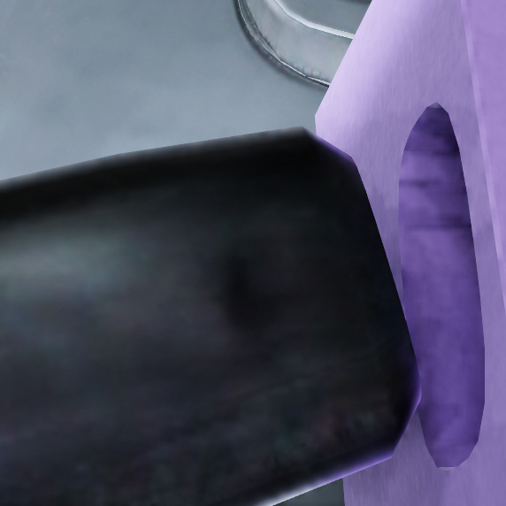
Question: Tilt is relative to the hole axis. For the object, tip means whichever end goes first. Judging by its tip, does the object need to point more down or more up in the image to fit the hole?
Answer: down

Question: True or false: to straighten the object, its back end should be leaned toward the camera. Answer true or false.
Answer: true

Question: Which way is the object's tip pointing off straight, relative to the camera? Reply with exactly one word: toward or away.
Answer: toward

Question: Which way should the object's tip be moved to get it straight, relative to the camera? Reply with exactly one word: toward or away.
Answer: away
